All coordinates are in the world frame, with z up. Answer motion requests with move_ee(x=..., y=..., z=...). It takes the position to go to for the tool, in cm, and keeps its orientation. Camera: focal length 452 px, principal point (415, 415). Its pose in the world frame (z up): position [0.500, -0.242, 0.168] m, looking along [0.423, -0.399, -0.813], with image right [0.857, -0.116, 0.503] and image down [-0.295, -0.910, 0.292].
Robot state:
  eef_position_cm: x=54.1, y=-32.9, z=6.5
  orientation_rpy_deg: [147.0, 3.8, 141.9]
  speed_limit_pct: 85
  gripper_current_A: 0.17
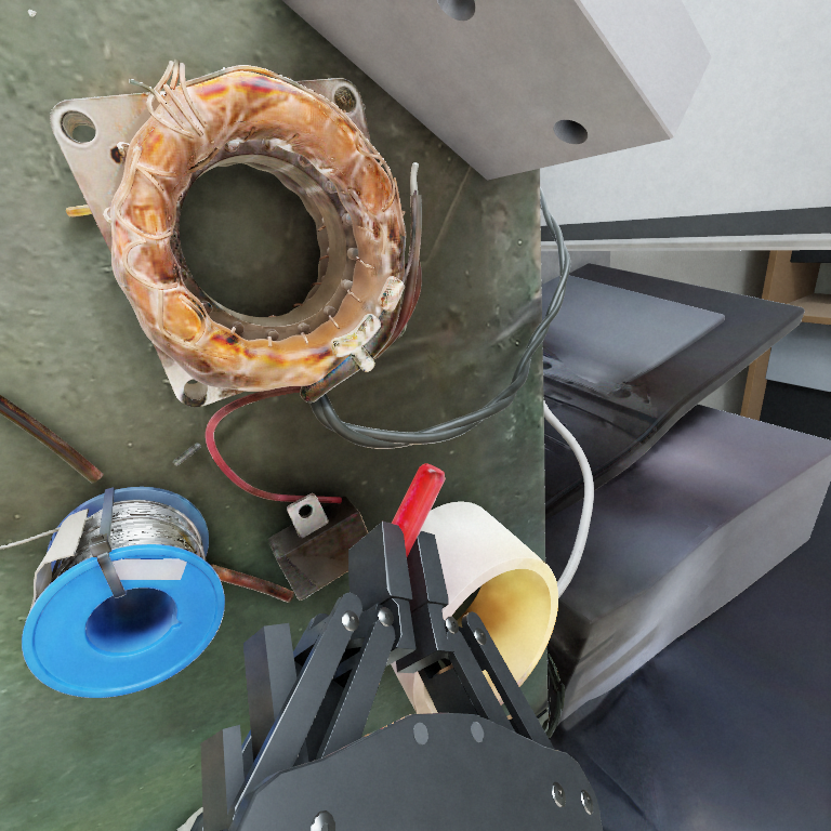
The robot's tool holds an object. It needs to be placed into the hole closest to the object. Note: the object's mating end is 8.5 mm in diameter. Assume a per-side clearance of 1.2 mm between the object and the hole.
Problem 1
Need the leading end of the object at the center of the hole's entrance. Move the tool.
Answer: move_ee(x=60.9, y=-24.4, z=5.1)
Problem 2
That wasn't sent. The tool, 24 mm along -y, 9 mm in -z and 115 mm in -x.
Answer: move_ee(x=42.6, y=-35.3, z=5.6)
